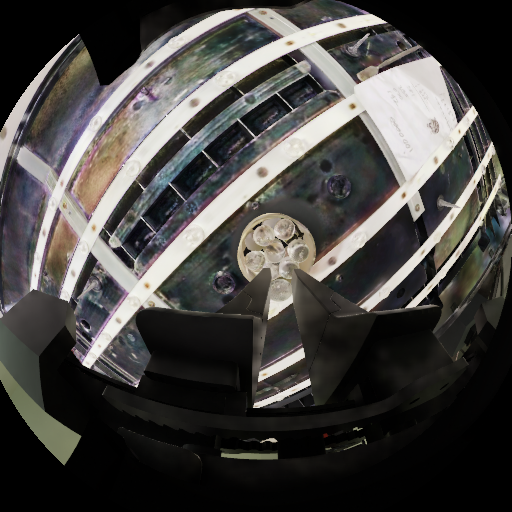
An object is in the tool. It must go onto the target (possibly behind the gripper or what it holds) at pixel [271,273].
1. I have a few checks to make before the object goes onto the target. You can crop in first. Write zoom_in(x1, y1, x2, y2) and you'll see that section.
zoom_in(200, 210, 300, 310)
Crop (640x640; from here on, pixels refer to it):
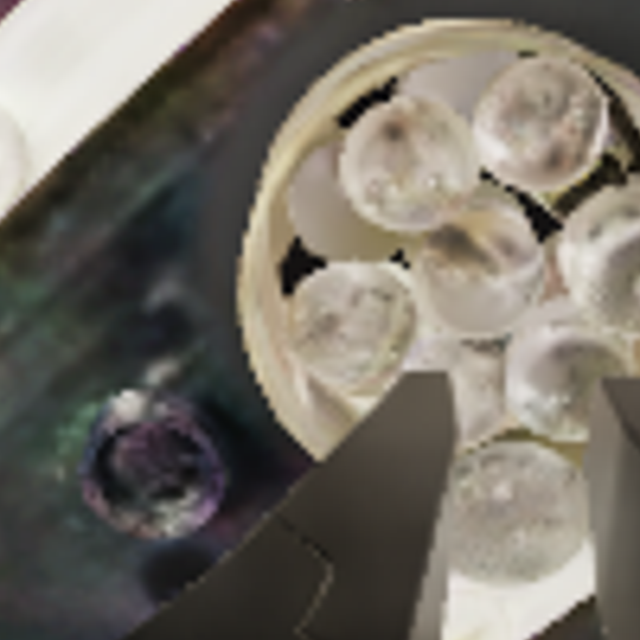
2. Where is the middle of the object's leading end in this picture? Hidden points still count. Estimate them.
(509, 511)
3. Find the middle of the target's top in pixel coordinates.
(454, 404)
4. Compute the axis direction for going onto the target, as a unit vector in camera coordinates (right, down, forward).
[-0.05, -0.35, 0.93]
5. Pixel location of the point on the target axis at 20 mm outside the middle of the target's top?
(478, 487)
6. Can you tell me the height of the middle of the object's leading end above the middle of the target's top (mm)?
31.3 mm
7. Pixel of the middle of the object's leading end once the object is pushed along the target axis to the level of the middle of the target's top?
(466, 374)
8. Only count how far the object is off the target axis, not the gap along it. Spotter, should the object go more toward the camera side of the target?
No
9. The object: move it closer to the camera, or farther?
Farther
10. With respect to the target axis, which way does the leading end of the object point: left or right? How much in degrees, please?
Right, 5°
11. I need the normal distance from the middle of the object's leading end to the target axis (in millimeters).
4.0 mm
